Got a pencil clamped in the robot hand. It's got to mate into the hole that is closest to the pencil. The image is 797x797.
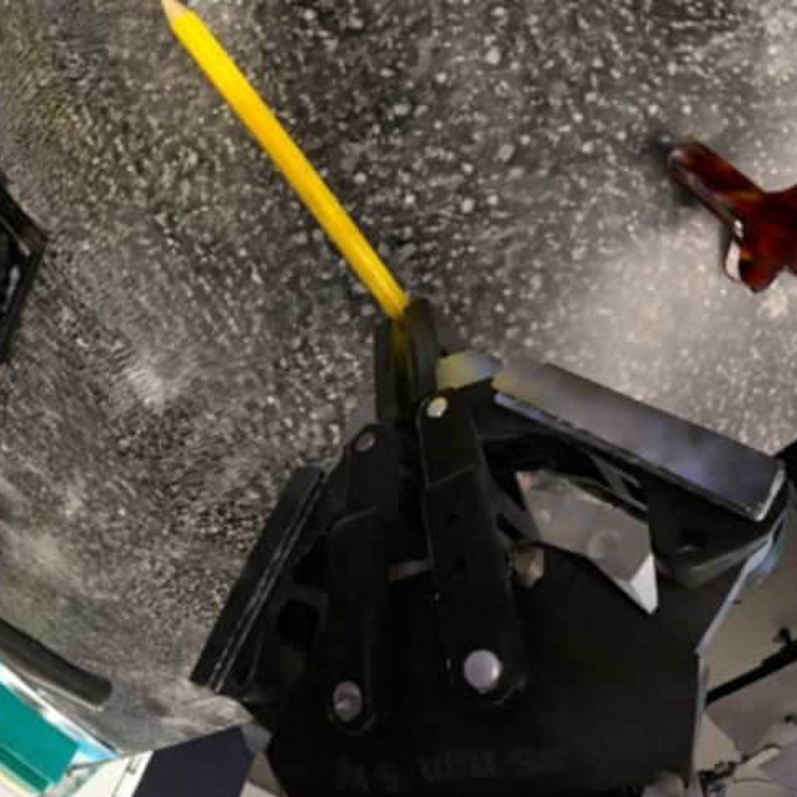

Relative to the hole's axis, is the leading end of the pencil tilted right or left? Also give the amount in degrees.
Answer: 0 degrees
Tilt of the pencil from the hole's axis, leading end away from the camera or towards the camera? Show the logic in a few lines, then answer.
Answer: If it were straight, the pencil would be seen about 59° from end-on
It's seen about 50° from end-on
Its back end leans 59 - 50 = 9° towards the camera, so its leading end points away from the camera
Final answer: Away
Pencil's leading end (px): (524, 485)
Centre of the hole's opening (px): (535, 522)
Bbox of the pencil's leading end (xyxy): [516, 477, 533, 493]
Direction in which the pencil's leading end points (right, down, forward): [0.54, 0.70, 0.47]
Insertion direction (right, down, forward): [0.57, 0.76, 0.32]
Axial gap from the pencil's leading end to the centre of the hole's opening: 13.8 mm
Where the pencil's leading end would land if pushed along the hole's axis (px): (543, 511)
